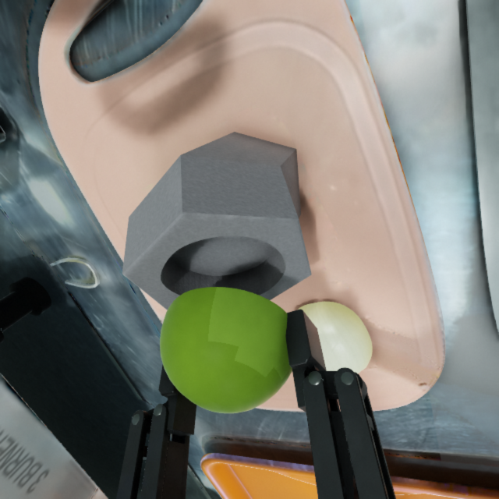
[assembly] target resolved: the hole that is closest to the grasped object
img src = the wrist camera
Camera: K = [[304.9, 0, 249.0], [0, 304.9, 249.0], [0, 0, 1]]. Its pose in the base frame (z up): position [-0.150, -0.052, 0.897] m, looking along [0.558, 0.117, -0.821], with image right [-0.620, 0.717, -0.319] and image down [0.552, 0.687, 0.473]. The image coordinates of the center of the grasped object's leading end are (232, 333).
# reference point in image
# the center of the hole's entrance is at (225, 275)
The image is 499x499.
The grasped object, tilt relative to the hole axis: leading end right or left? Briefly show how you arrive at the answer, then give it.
Leading end at (232, 333)
20 mm back along its center line: (222, 380)
If it were straight, that would be at (238, 384)
The difference has a component of 14.8 px left
At about 2.77 px/mm, that's 14.8 / 2.77 = 5.3 mm
Its rear end leans asin(5.3 / 20) = 15° that way, so its leading end points right
=> Right

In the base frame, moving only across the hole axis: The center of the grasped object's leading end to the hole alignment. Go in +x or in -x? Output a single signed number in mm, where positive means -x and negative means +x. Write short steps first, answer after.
Move right ≈ 0.4 mm, along [-0.63, 0.63, -0.45]
Move away from the camera ≈ -2.2 mm, along [0.78, 0.51, -0.37]
x: 0.4 × -0.63 + -2.2 × 0.78 = -2.0 mm
=> 2.0

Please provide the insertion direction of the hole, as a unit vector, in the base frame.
[0.00, -0.58, -0.82]

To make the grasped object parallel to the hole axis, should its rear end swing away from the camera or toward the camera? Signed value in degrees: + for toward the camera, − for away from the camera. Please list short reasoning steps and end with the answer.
If it were straight, the grasped object would be seen about 68° from end-on
It's seen about 55° from end-on
Its rear end leans 68 - 55 = 13° toward the camera, so its leading end points away from the camera
=> -13

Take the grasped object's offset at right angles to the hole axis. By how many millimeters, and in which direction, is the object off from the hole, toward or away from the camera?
2.2 mm away from the camera

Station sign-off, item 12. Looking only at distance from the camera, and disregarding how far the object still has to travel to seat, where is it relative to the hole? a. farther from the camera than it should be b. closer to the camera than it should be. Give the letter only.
a

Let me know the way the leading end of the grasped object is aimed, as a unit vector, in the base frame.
[0.01, -0.25, -0.97]
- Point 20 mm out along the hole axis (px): (230, 315)
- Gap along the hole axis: 27.0 mm
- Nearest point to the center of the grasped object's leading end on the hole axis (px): (232, 331)
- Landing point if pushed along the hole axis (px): (225, 278)
